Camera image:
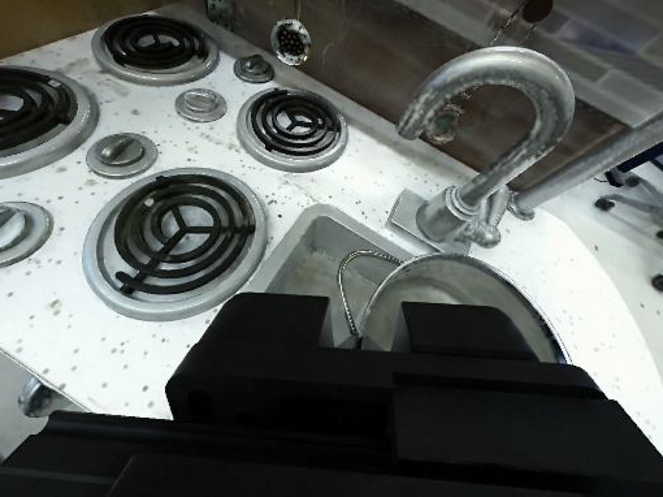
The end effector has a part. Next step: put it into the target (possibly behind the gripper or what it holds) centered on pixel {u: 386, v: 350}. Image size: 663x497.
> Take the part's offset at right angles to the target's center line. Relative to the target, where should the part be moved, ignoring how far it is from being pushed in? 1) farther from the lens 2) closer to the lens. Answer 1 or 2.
2
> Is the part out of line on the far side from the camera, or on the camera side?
On the far side from the camera, 15.6 mm.
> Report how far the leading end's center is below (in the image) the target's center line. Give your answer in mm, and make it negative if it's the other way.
8.6
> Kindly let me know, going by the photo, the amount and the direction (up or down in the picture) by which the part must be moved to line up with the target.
Up, 8.6 mm
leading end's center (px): (423, 365)
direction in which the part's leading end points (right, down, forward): [-0.18, 0.53, 0.83]
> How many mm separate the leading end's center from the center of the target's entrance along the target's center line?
Can't tell exactly at this size: about 22 to 49 mm. A closer look would settle it.
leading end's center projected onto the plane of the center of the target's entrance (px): (403, 363)
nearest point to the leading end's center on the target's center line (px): (403, 350)
